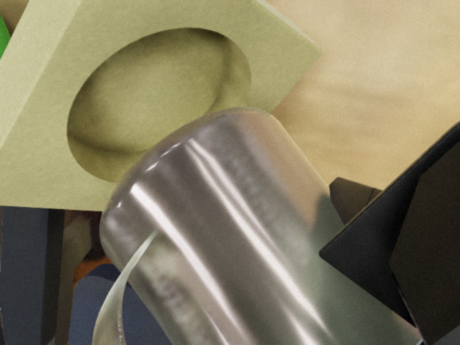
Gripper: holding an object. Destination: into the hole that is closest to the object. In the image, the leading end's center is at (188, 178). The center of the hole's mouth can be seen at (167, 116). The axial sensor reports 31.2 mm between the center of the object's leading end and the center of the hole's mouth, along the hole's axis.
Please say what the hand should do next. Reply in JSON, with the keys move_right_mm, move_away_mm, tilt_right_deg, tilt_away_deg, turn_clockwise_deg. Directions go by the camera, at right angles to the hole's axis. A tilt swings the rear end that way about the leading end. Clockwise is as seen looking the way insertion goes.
{"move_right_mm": 5.7, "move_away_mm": 0.3, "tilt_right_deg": -6, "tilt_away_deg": -7, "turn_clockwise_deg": 0}
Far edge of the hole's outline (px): (195, 164)
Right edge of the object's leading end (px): (262, 123)
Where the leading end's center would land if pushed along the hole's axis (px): (155, 123)
